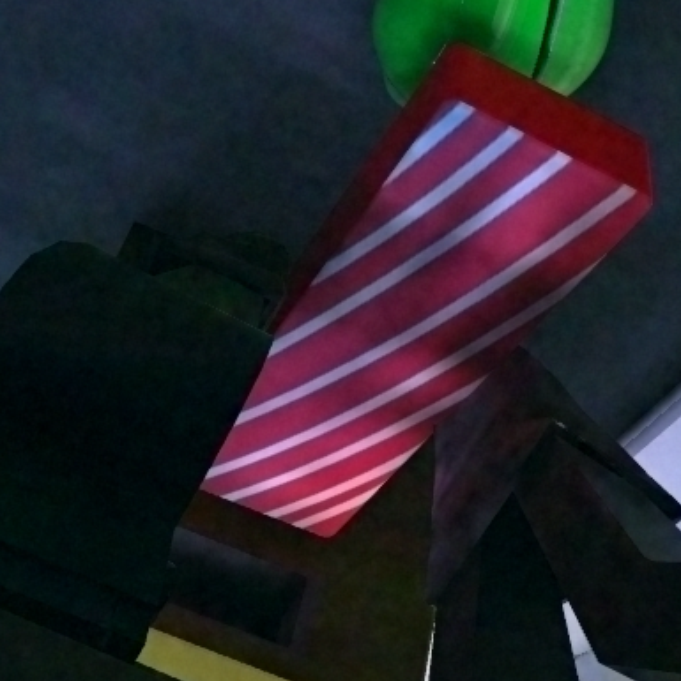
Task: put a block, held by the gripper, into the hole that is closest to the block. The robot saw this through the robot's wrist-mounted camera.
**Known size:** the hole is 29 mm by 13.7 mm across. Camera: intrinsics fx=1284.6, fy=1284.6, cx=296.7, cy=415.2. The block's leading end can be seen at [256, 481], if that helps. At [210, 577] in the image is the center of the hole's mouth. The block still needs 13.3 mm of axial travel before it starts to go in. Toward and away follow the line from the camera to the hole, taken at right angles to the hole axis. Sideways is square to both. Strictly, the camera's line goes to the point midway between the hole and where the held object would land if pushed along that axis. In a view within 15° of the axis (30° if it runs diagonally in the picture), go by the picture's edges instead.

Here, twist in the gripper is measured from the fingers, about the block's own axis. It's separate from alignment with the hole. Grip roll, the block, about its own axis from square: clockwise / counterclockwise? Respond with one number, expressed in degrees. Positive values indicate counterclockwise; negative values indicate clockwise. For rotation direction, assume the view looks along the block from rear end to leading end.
6
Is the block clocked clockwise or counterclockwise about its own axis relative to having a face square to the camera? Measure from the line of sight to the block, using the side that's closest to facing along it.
Counterclockwise
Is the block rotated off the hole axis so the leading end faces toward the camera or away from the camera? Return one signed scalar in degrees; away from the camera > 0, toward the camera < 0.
0
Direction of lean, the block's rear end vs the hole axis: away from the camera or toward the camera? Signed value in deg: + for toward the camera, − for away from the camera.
0
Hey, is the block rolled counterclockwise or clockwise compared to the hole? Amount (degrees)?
Counterclockwise, 6 deg
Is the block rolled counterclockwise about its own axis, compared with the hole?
Yes
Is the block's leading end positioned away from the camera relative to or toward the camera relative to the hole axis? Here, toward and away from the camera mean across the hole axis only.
Away
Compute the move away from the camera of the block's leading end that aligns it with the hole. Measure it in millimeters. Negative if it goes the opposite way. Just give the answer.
-9.8
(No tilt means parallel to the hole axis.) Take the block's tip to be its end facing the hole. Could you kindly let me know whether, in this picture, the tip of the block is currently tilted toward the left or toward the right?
The tip is tilted toward the left.
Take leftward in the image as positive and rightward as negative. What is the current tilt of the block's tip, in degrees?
8°
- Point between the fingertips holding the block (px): [365, 324]
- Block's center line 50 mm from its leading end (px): [428, 273]
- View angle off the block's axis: 41 deg
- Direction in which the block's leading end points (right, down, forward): [-0.44, 0.54, 0.72]
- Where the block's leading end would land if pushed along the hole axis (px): [230, 530]
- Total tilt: 8 deg
